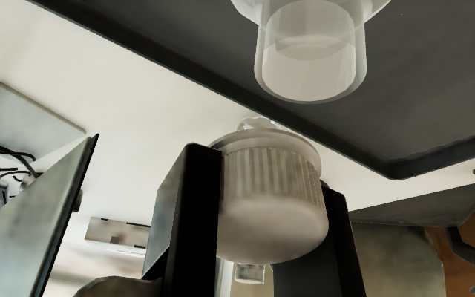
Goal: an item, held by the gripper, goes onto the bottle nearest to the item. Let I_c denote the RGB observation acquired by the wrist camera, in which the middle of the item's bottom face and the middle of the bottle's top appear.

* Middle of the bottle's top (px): (307, 75)
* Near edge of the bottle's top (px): (312, 43)
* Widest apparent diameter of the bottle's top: 93 px
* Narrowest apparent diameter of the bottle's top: 57 px
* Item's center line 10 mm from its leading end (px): (260, 209)
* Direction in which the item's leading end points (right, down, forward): [-0.03, -0.75, 0.66]
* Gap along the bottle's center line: 24.7 mm
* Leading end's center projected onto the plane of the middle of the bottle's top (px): (266, 78)

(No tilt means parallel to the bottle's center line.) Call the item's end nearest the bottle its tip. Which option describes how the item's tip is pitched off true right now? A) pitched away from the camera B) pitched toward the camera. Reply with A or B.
A

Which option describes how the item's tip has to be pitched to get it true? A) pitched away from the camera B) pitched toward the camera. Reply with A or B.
B

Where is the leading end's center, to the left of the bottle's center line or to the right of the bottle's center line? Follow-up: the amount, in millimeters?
9.8 mm left

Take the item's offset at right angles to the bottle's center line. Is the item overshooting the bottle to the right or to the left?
left

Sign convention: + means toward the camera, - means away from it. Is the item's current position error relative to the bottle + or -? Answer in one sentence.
The error is -.

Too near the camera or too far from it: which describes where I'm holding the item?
Too far from it.
